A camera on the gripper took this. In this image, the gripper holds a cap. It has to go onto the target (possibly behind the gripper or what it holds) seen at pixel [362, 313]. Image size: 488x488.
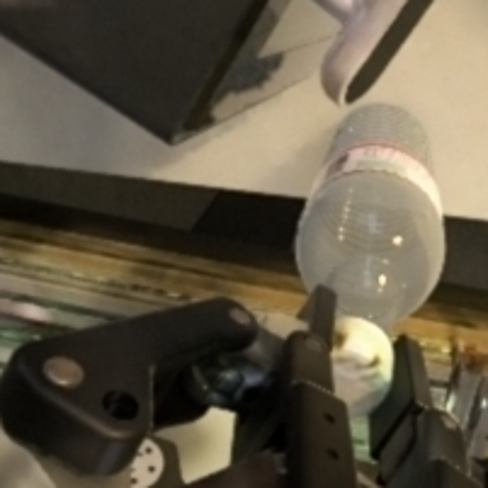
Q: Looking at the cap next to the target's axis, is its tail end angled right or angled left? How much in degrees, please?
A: 1° left

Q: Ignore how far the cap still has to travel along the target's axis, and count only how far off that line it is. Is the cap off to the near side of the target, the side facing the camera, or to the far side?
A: near

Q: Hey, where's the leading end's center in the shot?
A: (348, 354)

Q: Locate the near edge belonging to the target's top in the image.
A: (366, 283)

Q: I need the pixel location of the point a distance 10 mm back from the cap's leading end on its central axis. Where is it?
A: (344, 375)

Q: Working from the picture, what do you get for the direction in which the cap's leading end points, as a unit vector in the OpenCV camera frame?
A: [0.13, -0.36, 0.92]

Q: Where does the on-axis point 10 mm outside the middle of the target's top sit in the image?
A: (360, 330)

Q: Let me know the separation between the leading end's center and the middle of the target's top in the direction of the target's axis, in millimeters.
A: 26.0

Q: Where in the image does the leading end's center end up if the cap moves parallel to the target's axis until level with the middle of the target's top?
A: (354, 307)
